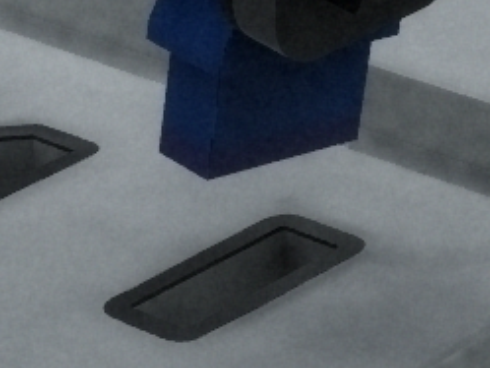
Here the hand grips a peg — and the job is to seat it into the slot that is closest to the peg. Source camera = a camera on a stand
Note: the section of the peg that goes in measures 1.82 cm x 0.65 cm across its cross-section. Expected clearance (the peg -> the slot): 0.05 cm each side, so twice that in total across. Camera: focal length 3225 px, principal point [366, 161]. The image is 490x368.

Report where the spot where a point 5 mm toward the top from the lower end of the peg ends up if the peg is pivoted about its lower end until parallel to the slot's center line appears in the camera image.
[254, 93]
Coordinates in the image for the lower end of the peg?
[259, 145]
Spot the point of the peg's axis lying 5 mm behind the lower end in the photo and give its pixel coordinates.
[266, 93]
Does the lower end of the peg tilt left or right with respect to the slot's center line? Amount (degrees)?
12° left
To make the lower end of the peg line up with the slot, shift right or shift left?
left
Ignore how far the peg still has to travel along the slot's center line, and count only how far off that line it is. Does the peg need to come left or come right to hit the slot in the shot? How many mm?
Left, 3.2 mm
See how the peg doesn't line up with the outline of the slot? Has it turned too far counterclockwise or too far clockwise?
clockwise
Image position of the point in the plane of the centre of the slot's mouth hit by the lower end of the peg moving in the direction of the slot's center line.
[271, 275]
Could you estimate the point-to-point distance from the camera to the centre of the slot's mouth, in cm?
28.6 cm
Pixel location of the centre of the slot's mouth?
[235, 275]
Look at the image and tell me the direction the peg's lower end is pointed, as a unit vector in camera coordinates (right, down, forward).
[-0.14, 0.90, 0.41]
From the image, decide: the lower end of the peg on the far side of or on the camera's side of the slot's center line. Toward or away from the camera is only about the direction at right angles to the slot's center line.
camera's side
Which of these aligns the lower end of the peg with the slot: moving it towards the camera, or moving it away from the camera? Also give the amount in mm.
0.7 mm away
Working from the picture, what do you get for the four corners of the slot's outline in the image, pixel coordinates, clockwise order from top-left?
[126, 305], [282, 224], [341, 246], [185, 329]
